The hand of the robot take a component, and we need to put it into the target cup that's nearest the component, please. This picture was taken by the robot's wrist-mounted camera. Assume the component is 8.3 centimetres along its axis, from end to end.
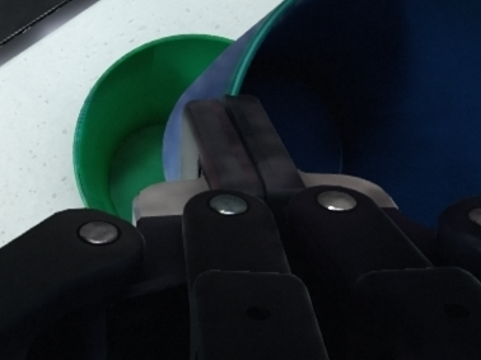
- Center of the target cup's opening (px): (198, 154)
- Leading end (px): (253, 155)
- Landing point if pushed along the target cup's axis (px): (227, 173)
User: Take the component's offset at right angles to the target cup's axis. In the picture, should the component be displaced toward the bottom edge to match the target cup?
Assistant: No
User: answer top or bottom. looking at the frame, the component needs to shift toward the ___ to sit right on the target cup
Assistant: top
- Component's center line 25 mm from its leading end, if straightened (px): (275, 140)
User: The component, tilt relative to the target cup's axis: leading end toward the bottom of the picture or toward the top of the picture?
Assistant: Up
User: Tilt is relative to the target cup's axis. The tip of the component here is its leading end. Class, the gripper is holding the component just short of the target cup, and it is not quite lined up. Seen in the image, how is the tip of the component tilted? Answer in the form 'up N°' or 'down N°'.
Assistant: up 8.9°
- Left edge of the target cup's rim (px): (77, 154)
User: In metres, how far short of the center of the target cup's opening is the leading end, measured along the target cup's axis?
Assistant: Unclear when looking along the axis: roughly 0.0140 to 0.0440 m. A side view would settle it.
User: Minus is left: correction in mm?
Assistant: -8.6 mm
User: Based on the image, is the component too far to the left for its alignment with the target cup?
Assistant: No
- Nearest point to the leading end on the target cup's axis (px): (220, 133)
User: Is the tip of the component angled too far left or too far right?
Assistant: Too far left
